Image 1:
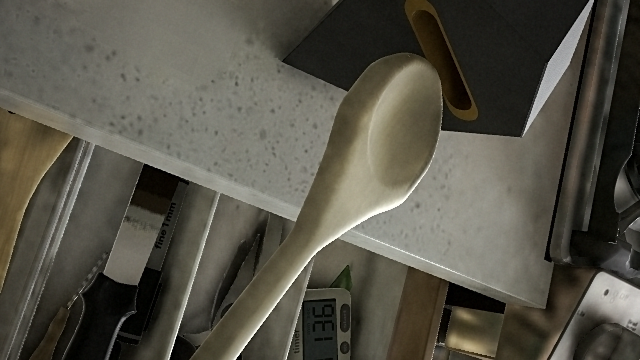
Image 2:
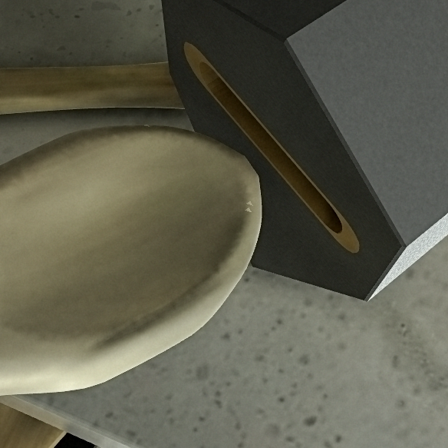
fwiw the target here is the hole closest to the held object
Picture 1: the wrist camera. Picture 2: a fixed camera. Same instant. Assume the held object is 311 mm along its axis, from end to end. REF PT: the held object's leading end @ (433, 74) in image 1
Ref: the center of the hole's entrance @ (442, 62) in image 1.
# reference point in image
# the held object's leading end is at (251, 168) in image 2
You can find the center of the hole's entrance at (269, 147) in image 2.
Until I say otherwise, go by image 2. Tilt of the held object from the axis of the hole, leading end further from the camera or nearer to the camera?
Further
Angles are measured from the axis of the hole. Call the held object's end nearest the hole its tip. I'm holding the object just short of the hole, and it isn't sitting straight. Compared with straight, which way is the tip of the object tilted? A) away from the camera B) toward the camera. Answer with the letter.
A
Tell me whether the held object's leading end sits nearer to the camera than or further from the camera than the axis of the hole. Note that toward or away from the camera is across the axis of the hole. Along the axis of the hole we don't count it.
Further
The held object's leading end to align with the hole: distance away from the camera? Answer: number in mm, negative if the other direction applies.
-1
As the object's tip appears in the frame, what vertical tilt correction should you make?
Tip tilted up
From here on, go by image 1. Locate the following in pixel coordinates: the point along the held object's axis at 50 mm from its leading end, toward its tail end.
(379, 145)
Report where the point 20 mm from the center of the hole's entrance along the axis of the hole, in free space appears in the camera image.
(419, 92)
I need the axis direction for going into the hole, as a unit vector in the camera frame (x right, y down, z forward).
[0.56, -0.71, 0.43]
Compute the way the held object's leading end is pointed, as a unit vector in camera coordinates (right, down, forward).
[0.52, -0.65, 0.56]
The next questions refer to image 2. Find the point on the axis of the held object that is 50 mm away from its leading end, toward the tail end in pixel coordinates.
(56, 269)
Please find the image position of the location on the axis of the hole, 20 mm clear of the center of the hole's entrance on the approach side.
(202, 193)
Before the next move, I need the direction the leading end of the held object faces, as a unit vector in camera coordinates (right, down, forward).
[0.76, -0.45, 0.47]
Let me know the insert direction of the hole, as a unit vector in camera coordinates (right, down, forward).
[0.73, -0.57, 0.37]
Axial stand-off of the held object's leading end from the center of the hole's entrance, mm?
6 mm
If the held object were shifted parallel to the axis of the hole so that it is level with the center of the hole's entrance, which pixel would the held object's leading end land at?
(272, 154)
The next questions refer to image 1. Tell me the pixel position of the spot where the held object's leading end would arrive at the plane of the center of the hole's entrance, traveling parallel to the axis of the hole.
(440, 65)
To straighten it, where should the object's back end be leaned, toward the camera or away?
It should be leaned away from the camera.
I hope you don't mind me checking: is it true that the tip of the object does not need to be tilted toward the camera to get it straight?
No
